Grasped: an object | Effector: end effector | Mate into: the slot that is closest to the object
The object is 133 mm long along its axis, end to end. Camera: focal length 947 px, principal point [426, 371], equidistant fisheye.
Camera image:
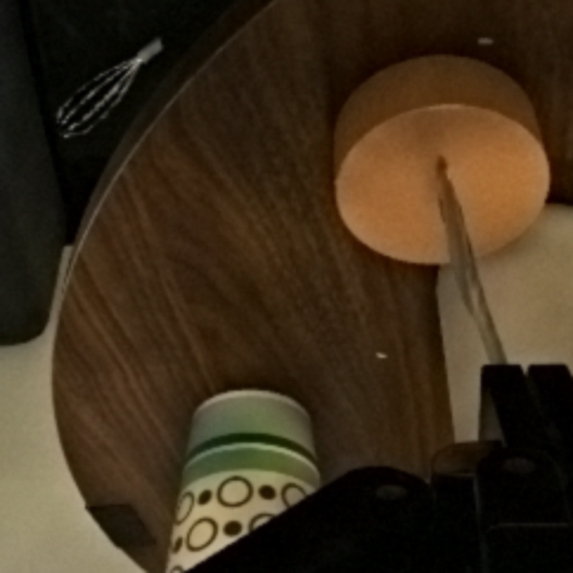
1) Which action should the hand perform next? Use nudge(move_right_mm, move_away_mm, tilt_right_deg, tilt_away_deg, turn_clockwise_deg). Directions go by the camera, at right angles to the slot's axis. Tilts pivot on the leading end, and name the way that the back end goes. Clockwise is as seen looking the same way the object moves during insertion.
nudge(-0.4, 22.6, -4, 24, 0)

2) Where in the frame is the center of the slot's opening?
[443, 191]

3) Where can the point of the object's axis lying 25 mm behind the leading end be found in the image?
[459, 249]

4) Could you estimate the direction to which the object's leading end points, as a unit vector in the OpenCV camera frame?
[-0.09, -0.48, 0.87]

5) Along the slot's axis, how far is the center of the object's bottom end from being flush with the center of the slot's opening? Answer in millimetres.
36 mm

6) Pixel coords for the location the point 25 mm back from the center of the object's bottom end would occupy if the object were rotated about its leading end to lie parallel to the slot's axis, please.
[458, 281]

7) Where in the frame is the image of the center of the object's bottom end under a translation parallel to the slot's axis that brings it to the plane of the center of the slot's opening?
[437, 140]

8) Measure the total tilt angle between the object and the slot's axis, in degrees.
25
